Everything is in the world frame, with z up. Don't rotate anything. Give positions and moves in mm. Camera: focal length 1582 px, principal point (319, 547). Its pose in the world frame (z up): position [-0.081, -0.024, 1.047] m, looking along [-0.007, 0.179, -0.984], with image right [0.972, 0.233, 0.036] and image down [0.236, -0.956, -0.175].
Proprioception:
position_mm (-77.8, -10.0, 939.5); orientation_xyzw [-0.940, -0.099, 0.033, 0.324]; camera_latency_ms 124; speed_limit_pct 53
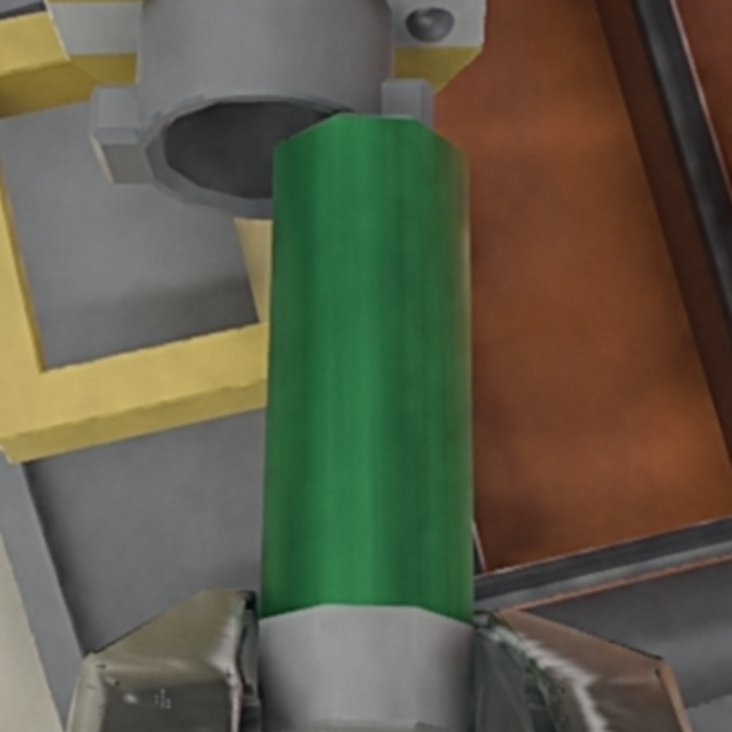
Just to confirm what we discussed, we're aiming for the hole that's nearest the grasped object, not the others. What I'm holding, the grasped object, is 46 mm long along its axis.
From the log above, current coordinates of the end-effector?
(-77.8, -10.0, 939.5)
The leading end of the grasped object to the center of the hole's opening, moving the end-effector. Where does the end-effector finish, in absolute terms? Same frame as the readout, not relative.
(-85.9, -9.9, 934.8)
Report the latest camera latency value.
124 ms
